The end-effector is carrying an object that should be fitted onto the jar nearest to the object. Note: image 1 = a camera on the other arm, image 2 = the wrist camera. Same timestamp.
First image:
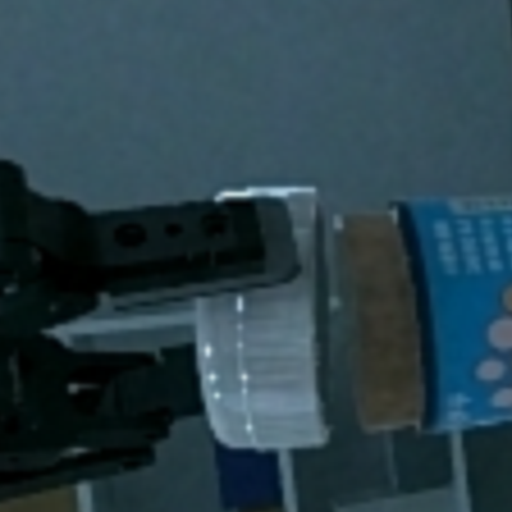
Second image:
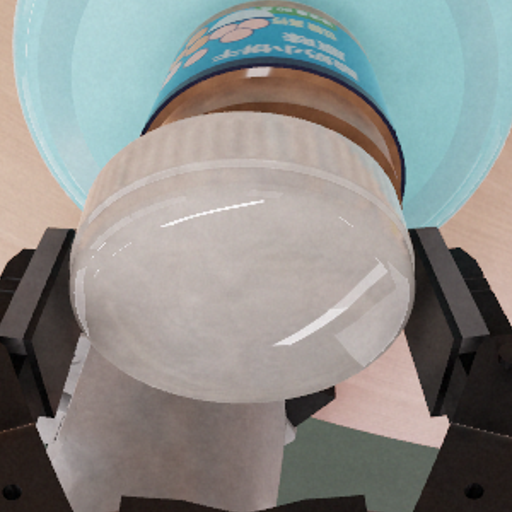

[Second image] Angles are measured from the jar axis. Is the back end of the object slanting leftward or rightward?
It slants rightward.

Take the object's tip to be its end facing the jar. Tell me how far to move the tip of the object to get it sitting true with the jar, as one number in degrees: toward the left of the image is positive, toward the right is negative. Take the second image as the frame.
-4°

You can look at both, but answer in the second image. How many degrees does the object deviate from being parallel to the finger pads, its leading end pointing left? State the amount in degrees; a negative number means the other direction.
0

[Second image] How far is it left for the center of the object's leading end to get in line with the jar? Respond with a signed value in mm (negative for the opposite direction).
-5.3

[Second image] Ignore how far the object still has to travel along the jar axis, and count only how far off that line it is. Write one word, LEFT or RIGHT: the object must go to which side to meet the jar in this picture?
RIGHT

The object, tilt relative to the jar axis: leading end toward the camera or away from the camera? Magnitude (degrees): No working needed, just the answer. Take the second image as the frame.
toward, 6°

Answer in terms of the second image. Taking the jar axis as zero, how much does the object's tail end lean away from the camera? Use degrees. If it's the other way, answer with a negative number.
+6

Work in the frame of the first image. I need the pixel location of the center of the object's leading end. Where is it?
[323, 316]

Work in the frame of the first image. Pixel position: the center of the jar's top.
[349, 323]

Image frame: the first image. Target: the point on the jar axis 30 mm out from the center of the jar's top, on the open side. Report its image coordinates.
[221, 337]

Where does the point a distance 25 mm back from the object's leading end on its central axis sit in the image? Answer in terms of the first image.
[213, 320]

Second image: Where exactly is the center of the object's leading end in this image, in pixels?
[242, 241]

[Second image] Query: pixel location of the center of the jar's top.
[267, 222]

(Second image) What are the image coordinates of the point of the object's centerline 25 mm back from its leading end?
[242, 331]

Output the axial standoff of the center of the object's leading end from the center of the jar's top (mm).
6.5 mm

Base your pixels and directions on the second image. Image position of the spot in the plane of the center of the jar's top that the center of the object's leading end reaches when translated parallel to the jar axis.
[243, 223]

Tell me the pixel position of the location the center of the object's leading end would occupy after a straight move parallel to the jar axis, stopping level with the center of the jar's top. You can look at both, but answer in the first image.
[349, 313]
